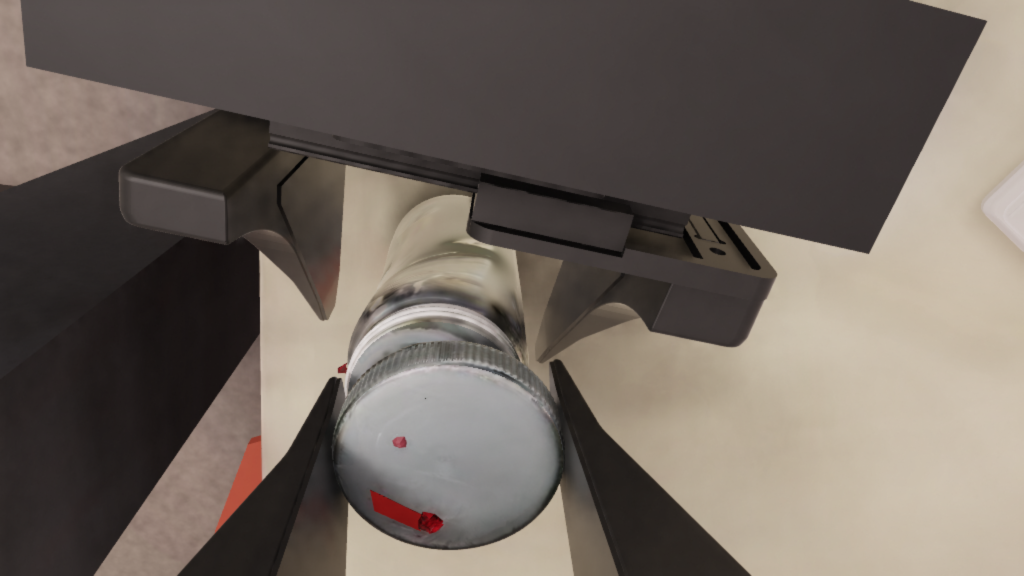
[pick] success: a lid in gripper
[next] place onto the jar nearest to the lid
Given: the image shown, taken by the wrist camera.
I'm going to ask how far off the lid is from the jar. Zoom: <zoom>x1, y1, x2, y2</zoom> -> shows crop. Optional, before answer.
<zoom>260, 156, 680, 576</zoom>
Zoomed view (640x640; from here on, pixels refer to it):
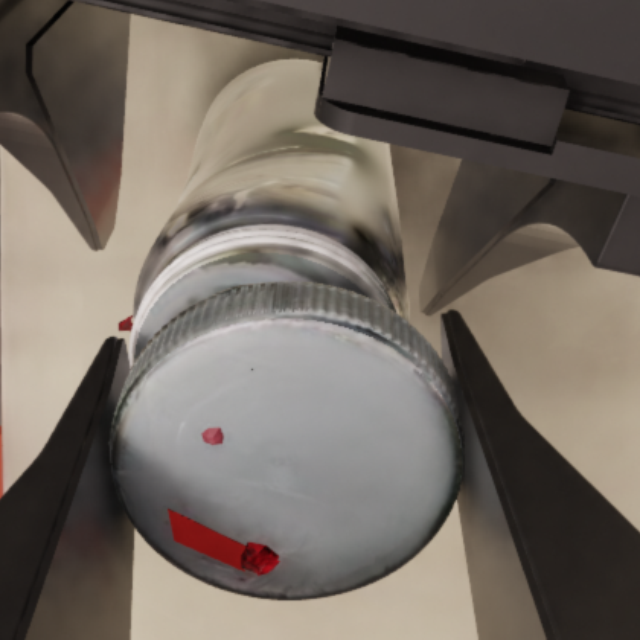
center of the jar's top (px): (266, 370)
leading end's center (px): (291, 426)
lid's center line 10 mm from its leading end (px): (288, 468)
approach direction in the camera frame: [-0.04, -0.38, 0.92]
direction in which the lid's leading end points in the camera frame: [-0.03, -0.41, 0.91]
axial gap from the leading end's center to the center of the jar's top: 14.2 mm
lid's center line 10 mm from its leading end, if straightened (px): (288, 466)
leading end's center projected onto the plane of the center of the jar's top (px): (295, 377)
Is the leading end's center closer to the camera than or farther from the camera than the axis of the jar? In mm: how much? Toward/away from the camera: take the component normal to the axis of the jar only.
0.9 mm farther
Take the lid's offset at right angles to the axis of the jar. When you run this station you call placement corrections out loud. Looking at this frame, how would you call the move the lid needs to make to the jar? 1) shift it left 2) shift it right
1
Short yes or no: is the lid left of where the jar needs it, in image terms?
No
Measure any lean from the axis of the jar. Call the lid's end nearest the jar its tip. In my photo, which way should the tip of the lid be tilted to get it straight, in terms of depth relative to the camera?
Away from the camera
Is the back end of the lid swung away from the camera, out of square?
Yes
